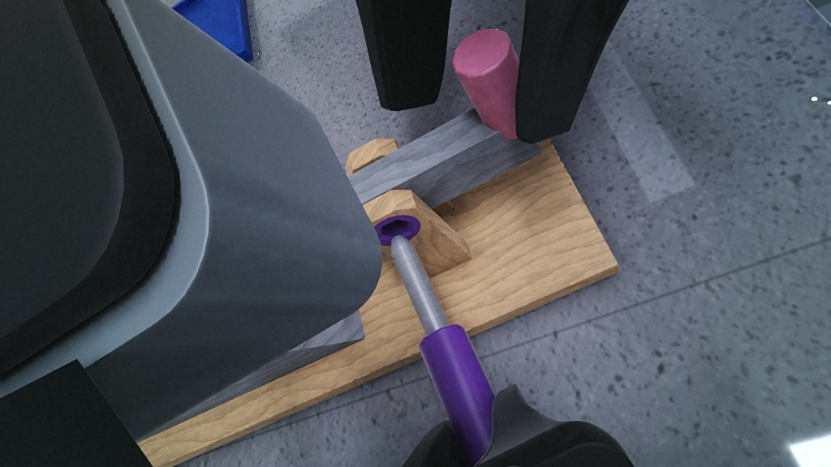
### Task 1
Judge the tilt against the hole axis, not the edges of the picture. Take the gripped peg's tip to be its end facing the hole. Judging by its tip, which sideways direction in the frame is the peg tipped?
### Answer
Left
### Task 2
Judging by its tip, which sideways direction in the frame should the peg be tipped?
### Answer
Right
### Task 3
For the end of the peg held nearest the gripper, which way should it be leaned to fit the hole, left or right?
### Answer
left
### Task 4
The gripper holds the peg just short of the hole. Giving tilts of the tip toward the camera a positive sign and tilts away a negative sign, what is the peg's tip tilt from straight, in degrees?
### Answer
+5°
